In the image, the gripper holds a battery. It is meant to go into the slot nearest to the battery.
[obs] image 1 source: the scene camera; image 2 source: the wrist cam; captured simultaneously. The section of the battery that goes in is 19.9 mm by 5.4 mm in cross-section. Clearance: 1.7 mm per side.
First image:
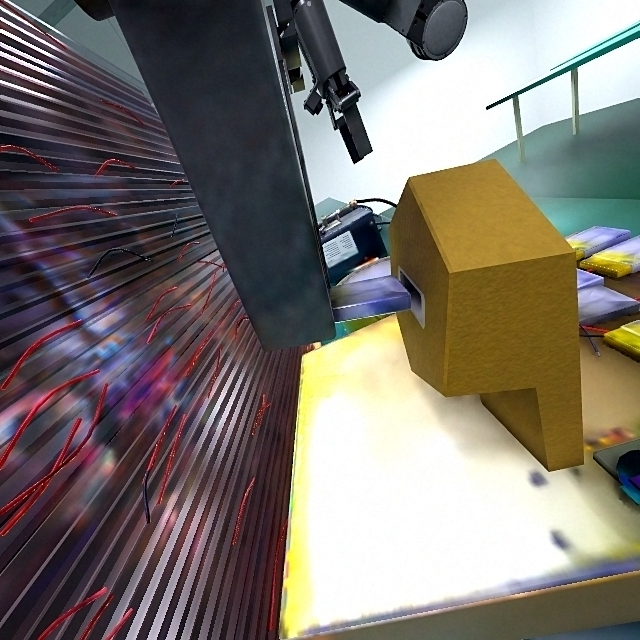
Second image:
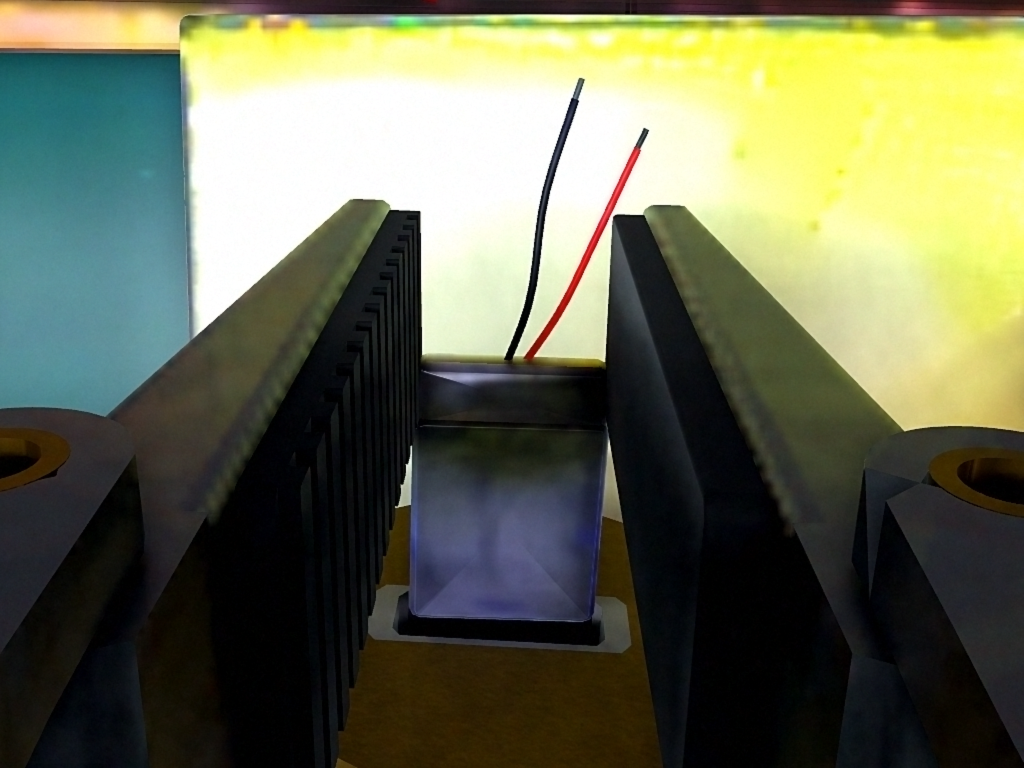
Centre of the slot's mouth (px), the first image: [409, 293]
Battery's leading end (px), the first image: [403, 290]
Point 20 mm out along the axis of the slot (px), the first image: [347, 303]
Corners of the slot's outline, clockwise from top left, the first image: [399, 269], [421, 295], [421, 323], [400, 292]
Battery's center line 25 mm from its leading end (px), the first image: [325, 304]
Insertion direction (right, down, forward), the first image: [0.98, -0.15, -0.12]
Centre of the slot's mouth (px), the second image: [499, 617]
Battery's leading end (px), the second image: [501, 609]
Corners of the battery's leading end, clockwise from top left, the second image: [411, 594], [589, 599], [593, 626], [408, 620]
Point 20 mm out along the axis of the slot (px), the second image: [508, 455]
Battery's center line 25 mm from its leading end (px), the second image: [512, 397]
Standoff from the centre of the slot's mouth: 2 mm
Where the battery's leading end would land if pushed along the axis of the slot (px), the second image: [500, 625]
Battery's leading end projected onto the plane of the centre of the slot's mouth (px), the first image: [409, 289]

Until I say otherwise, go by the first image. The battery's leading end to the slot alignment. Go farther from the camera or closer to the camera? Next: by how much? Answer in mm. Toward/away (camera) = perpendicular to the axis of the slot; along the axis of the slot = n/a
1 mm farther

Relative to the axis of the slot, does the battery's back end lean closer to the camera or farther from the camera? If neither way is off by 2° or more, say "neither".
neither

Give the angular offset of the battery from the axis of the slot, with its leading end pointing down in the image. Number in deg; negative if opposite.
-1

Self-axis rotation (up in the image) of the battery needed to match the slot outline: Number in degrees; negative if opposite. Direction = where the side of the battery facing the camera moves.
-2

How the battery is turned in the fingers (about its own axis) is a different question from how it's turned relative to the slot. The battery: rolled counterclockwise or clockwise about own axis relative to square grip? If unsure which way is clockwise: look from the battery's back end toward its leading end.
Counterclockwise
